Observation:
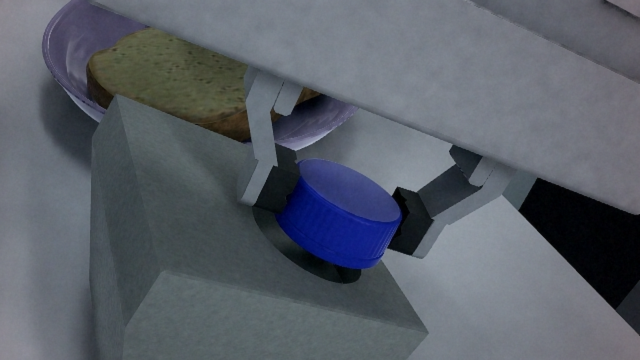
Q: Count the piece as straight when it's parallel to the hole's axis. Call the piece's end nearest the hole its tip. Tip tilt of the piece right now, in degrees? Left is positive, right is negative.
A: -7°
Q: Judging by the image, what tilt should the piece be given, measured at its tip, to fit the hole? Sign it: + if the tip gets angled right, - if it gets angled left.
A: -7°
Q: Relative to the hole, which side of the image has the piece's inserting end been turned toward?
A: Right
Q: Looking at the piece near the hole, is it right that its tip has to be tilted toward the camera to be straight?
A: Yes
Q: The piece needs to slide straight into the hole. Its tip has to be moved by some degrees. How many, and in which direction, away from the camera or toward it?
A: 4 degrees, toward the camera.
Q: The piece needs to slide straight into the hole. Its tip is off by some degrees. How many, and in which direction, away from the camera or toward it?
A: 4 degrees, away from the camera.
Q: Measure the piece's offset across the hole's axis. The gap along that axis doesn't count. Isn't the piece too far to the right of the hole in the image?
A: Yes
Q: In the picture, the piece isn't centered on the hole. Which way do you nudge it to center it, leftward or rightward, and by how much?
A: Leftward, 4.2 mm
